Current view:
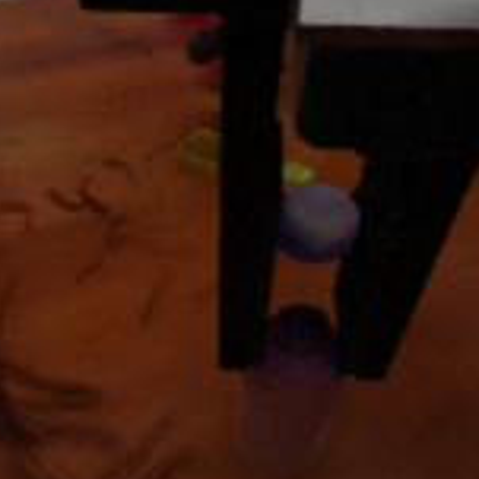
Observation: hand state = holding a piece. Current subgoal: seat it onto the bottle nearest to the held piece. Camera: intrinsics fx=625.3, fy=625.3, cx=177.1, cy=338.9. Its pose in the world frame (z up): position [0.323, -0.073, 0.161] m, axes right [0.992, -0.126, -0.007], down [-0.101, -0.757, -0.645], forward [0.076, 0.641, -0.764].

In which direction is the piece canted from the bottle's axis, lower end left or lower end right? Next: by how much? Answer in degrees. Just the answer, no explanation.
left, 3.2°

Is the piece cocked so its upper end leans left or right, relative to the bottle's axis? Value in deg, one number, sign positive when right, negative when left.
3.2
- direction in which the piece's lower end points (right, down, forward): [0.05, 0.33, 0.94]
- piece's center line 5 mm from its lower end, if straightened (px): [316, 214]
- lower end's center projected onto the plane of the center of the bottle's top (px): [300, 290]

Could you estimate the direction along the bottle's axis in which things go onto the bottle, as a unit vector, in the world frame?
[0.00, 0.00, -1.00]
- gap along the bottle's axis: 17.9 mm

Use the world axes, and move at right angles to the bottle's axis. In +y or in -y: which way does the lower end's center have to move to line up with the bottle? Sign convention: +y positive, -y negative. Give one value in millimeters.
-10.5
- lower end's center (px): [312, 232]

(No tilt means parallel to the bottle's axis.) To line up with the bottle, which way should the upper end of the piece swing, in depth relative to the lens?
Away from the lens

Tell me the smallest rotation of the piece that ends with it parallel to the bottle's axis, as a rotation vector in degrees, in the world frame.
[-20, 5, 0]

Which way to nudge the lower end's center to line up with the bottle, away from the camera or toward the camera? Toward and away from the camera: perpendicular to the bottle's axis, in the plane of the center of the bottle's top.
toward

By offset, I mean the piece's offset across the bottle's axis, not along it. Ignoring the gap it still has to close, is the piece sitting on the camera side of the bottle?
No
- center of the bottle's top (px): [302, 324]
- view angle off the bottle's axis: 42.7°
